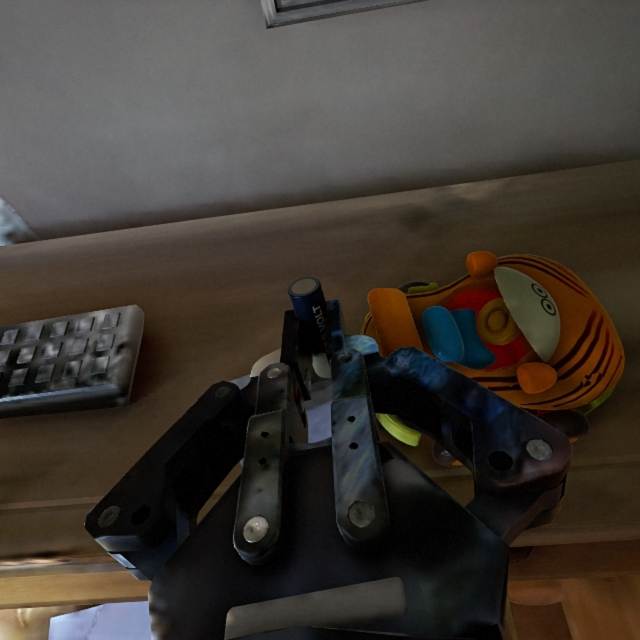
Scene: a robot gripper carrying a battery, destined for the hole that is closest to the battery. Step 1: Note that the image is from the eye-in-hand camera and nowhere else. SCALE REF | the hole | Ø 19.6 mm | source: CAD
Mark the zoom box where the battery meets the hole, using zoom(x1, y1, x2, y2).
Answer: zoom(270, 250, 420, 400)
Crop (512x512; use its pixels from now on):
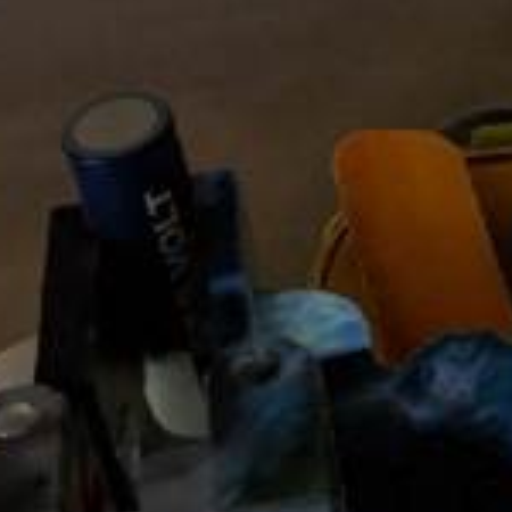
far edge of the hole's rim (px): (149, 393)
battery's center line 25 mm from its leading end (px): (163, 278)
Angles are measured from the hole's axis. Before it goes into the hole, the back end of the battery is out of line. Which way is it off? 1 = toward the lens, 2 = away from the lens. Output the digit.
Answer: 1
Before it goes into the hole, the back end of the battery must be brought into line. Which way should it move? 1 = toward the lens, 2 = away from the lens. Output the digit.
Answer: 2
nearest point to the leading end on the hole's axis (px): (156, 421)
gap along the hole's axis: 2.5 mm
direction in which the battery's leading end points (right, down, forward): [0.23, 0.75, 0.62]
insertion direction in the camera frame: [0.22, 0.82, 0.53]
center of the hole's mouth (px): (160, 435)
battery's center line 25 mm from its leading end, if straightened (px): (165, 264)
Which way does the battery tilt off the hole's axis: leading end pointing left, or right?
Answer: right
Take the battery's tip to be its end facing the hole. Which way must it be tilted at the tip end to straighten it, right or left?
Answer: left
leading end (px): (203, 406)
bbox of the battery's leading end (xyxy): [156, 371, 251, 443]
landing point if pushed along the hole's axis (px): (207, 419)
